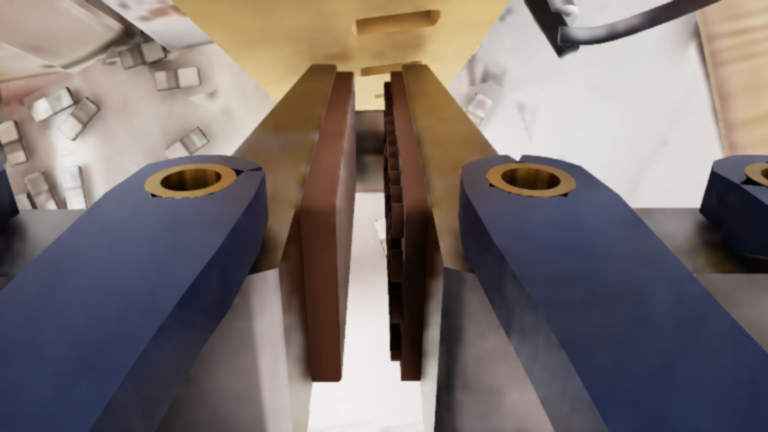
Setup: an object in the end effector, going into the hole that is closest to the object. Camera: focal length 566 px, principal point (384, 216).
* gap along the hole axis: 7.9 mm
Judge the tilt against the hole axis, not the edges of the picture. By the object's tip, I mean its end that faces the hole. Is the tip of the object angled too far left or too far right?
Too far right
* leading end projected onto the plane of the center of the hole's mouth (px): (362, 68)
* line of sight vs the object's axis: 78 deg
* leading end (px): (368, 110)
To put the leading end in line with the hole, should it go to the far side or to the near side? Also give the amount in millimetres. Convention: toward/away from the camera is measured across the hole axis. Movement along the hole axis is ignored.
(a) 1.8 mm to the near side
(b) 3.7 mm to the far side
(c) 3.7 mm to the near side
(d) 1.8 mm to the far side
b
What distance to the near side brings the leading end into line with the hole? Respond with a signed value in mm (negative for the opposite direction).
-3.7
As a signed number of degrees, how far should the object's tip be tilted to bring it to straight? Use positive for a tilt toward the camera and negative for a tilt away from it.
+5°
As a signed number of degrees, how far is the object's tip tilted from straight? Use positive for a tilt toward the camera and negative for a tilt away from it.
-5°
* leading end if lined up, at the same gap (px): (395, 110)
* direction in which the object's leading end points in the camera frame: [-0.03, -1.00, 0.03]
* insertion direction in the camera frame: [-0.13, -0.99, -0.04]
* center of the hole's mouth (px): (389, 68)
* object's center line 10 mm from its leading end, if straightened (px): (375, 164)
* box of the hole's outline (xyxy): [357, 59, 423, 77]
